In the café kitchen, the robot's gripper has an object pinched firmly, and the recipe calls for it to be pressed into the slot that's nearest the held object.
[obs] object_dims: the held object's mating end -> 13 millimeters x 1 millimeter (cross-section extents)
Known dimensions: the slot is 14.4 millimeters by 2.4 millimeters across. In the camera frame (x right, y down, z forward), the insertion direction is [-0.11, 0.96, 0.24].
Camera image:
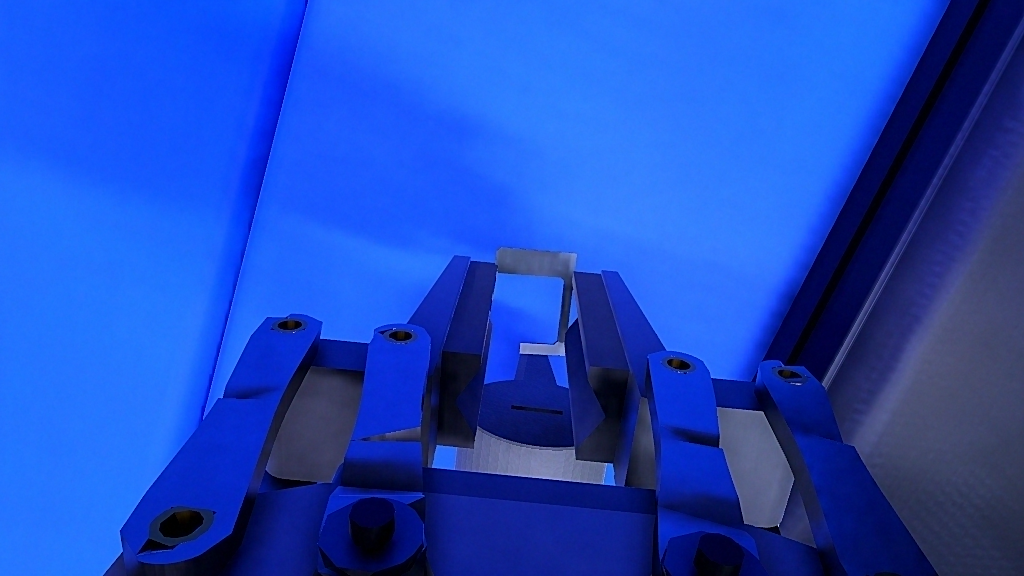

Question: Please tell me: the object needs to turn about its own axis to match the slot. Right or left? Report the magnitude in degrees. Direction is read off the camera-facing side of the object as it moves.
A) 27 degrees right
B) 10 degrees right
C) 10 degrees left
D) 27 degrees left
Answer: C

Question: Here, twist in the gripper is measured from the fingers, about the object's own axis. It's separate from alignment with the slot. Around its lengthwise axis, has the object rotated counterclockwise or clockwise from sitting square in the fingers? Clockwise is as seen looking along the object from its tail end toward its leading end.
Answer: Counterclockwise

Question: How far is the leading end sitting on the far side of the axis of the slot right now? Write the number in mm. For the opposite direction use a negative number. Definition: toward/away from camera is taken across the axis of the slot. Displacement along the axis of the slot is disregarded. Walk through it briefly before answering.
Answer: Leading end at (541, 354), slot at (537, 410)
Gap along the axis ≈ 14.8 mm
Pushed straight in, it lands at (535, 402)
Its miss has a component of 7.1 px away from the camera
Scale that way ≈ 1.49 px/mm
Offset = 7.1 / 1.49 = 4.8 mm
Answer: +4.8

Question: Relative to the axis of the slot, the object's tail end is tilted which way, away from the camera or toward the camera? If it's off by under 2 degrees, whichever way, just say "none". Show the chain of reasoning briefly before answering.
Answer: Leading end at (541, 354)
20 mm back along its center line: (549, 283)
If it were straight, that would be at (551, 285)
The difference has a component of 1.2 px away from the camera
At about 0.85 px/mm, that's 1.2 / 0.85 = 1.4 mm
Its tail end leans asin(1.4 / 20) = 4° that way, so its leading end points toward the camera
Answer: Away

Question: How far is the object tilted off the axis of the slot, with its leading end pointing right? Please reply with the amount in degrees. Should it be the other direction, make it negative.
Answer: +1

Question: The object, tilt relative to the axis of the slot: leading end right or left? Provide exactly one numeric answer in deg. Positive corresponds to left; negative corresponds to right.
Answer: -1

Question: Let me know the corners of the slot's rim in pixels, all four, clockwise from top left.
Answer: (511, 405), (562, 411), (563, 414), (511, 408)

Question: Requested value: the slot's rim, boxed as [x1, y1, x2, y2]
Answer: [511, 405, 563, 414]

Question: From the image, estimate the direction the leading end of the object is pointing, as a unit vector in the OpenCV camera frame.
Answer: [-0.10, 0.98, 0.17]
